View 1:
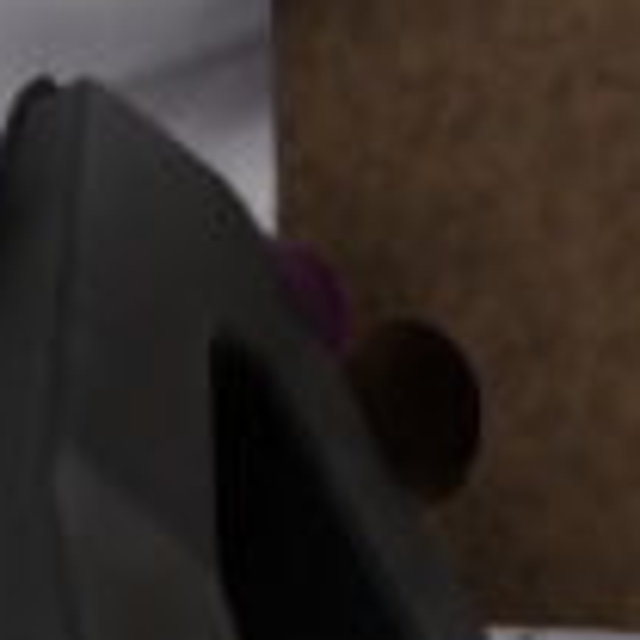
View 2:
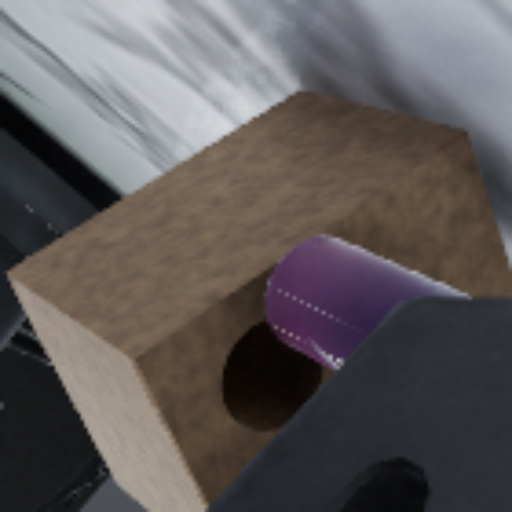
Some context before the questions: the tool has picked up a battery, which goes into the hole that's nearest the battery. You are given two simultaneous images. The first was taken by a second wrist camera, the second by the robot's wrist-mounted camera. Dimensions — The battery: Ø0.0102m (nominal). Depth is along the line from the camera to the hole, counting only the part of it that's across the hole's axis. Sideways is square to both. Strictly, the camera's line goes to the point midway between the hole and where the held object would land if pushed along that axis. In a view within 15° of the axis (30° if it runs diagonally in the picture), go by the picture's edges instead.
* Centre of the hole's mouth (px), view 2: (273, 374)
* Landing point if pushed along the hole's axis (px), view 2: (290, 281)
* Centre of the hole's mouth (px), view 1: (403, 413)
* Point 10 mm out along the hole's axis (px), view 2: (335, 410)
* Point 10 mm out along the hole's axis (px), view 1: (310, 405)
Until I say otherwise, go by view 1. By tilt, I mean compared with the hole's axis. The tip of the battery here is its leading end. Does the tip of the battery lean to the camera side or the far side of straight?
It leans to the far side, by 5°.
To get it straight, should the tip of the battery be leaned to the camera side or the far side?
Lean it 5° to the camera side.
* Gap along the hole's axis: 3 mm
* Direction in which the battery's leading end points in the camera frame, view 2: [-0.63, -0.27, 0.73]
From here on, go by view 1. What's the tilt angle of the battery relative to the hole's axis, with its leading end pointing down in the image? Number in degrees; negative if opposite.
4
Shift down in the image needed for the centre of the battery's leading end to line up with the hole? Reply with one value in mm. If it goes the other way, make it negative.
4
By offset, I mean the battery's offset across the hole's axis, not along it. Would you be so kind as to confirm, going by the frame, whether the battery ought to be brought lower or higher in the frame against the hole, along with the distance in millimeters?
Lower, 4 mm
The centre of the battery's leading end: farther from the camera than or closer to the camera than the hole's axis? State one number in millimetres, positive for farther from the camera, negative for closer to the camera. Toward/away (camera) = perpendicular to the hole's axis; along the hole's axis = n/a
8
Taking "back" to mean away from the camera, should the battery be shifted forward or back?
forward
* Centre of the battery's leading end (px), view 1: (281, 325)
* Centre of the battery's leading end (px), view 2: (306, 288)
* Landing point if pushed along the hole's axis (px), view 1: (305, 328)
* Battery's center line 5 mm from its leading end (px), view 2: (343, 306)
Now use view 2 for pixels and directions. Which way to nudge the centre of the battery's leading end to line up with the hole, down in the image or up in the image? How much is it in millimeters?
8 mm down
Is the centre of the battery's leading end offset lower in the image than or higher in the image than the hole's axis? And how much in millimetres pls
8 mm higher
